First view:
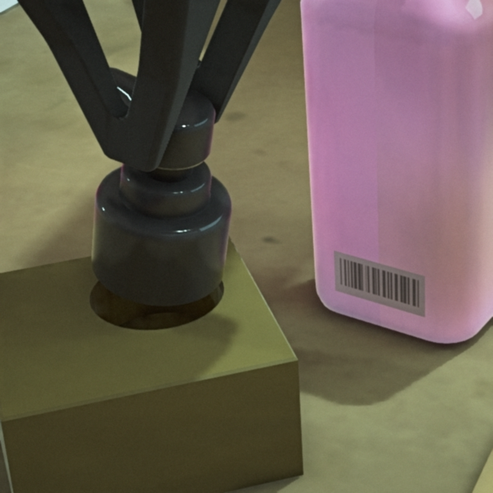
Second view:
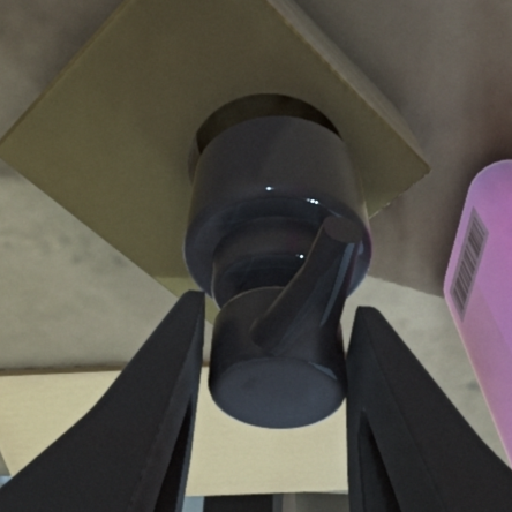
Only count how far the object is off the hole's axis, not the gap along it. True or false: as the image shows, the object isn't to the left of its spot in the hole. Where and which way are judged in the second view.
True
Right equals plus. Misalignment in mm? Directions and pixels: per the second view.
2 mm
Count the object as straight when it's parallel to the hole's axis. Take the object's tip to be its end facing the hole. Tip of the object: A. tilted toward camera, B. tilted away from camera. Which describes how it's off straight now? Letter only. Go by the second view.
A
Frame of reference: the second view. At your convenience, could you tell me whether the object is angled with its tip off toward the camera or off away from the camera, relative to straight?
Toward
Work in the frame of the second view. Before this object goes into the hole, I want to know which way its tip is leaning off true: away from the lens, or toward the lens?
Toward the lens
